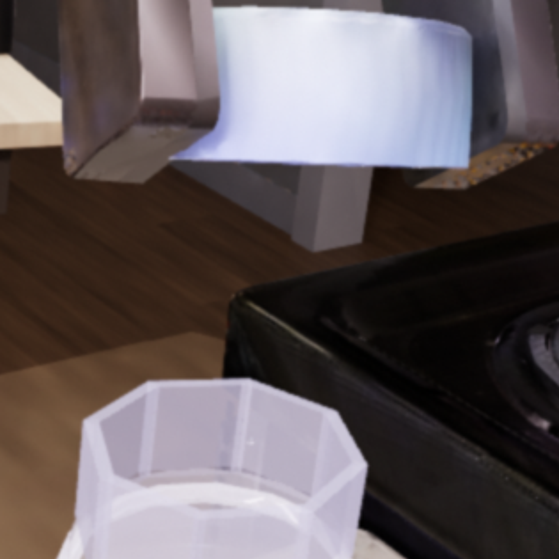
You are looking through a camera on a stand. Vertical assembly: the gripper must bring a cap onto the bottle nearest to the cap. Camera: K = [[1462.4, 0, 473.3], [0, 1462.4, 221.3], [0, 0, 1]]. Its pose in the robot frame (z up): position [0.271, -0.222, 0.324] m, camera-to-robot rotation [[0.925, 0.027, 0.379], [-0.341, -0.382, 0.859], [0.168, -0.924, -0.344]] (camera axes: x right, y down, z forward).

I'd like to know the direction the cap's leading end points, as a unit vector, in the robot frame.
[0.01, -0.33, -0.94]
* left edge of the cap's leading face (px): [136, 157]
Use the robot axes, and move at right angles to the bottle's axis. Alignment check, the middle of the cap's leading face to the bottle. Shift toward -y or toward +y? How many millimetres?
12.3 mm -y
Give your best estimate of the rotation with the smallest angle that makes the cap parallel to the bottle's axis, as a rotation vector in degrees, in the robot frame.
[19, 1, 0]
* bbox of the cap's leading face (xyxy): [137, 157, 467, 169]
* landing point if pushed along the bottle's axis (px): [274, 381]
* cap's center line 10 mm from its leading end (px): [307, 64]
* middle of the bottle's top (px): [225, 442]
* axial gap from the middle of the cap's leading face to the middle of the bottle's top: 24.8 mm
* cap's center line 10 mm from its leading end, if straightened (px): [317, 68]
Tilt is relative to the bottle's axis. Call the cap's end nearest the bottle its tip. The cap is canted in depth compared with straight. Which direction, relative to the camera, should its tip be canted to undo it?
Away from the camera
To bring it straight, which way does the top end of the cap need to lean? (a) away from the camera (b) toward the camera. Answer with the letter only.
b
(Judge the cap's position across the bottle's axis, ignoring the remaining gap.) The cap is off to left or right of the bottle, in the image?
Right
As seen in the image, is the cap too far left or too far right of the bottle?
Too far right
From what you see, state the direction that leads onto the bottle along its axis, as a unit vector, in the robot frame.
[0.00, 0.00, -1.00]
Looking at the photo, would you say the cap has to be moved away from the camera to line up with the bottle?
No
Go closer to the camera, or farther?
Closer.
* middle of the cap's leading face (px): [304, 163]
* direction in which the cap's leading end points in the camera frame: [-0.04, 1.00, 0.04]
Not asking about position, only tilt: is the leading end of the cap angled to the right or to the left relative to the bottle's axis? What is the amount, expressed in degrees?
6° right
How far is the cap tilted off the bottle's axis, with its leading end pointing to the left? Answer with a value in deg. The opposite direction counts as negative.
-6
